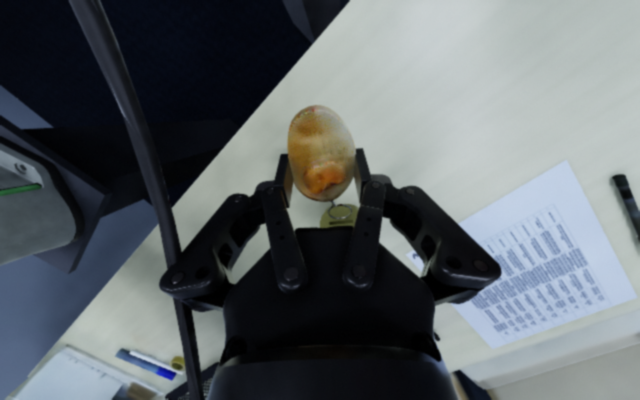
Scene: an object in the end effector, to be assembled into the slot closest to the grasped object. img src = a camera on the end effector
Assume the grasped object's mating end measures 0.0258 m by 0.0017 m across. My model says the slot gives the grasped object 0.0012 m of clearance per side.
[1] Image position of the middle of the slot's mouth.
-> (341, 222)

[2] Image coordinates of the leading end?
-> (340, 218)

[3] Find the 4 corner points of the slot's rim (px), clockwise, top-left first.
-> (328, 221), (353, 219), (353, 222), (329, 225)

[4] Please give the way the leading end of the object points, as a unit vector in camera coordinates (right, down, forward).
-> [0.15, 0.62, 0.77]

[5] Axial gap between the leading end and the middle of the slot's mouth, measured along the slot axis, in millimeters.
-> 11.5 mm

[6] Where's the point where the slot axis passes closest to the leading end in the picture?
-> (340, 216)

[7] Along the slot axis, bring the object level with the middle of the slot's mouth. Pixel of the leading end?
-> (341, 224)

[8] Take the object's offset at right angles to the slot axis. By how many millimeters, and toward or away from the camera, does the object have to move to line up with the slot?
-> 2.4 mm away from the camera.

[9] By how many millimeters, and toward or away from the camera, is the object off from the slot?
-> 2.4 mm toward the camera.

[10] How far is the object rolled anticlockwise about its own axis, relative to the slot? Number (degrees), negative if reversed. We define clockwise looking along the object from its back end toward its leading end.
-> 1
